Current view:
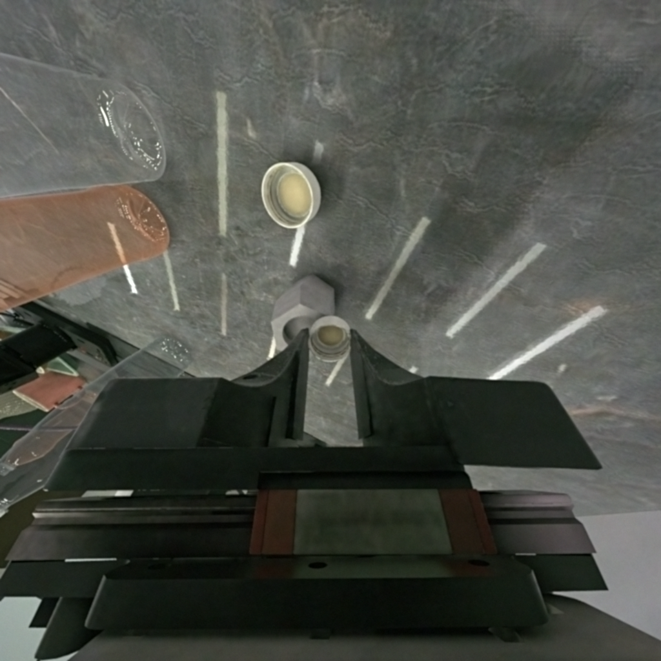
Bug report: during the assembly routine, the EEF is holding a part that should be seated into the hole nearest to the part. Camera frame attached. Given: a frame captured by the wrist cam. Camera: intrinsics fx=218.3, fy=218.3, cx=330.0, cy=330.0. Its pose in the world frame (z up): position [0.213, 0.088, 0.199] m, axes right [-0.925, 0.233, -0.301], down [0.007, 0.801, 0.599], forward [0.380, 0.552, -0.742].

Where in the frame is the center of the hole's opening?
(303, 333)

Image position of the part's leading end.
(330, 333)

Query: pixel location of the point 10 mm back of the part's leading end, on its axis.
(330, 340)

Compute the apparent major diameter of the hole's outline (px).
42 px

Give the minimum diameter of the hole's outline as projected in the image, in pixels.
34 px

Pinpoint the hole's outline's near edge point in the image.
(301, 315)

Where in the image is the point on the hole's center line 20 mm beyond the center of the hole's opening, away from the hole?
(303, 350)

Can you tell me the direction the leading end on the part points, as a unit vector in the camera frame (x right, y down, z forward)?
[0.01, -0.48, 0.88]

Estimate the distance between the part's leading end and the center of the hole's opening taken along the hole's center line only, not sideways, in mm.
3 mm

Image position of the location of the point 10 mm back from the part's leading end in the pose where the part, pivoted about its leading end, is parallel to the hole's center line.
(332, 341)

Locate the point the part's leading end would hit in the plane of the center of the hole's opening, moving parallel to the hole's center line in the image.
(330, 331)

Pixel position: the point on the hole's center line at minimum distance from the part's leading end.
(303, 336)

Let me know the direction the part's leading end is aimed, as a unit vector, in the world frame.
[0.32, 0.11, -0.94]

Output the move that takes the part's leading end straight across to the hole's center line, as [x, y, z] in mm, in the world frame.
[17.7, -3.4, 7.9]

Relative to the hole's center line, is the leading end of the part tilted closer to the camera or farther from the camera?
Farther

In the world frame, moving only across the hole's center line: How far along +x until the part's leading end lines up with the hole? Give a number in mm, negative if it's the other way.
+18

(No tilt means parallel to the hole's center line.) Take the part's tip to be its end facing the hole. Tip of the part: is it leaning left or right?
Right.

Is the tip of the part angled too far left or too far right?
Too far right

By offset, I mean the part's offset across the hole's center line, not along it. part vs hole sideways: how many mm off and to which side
20 mm, right
